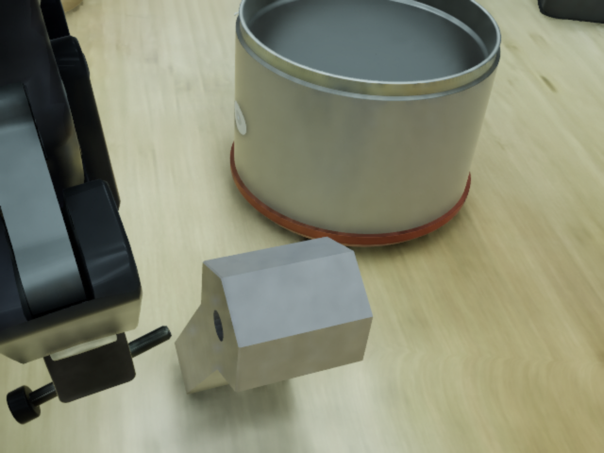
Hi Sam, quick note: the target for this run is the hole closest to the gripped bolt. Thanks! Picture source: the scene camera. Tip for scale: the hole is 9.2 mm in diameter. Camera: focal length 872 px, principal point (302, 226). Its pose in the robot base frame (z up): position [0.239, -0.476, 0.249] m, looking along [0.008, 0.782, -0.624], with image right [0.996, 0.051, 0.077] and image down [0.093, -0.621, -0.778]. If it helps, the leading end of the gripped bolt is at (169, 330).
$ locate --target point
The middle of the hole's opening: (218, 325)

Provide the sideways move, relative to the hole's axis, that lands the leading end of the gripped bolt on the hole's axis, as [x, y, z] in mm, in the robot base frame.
[-0.3, 0.7, -3.1]

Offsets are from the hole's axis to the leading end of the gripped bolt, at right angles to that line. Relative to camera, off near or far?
Near

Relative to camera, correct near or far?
Far

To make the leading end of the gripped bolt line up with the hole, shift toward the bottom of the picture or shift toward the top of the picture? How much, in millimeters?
2 mm down

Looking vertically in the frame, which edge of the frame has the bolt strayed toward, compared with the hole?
The top edge

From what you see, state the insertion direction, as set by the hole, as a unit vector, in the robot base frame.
[0.91, 0.42, 0.00]

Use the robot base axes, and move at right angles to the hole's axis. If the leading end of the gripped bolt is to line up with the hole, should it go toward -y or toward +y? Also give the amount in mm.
1 mm +y

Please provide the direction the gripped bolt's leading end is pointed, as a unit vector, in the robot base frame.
[0.85, 0.39, 0.37]

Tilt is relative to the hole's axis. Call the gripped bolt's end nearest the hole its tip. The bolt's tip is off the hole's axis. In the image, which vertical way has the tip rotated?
Up

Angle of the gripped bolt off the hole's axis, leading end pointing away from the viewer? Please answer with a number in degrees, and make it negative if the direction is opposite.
-16.1

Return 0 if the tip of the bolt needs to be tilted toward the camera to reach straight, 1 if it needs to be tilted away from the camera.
1

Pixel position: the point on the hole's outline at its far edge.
(214, 326)

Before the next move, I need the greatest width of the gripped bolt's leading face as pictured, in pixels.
15

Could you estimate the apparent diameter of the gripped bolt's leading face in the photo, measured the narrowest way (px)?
2

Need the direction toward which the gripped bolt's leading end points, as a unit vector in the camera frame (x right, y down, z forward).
[0.89, -0.45, 0.08]

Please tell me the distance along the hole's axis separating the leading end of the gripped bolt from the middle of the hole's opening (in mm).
15

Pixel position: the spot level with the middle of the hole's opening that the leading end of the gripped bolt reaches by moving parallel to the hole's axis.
(219, 319)

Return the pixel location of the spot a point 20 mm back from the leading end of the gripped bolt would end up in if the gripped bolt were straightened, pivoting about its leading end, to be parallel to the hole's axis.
(97, 346)

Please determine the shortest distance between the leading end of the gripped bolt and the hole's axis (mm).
3
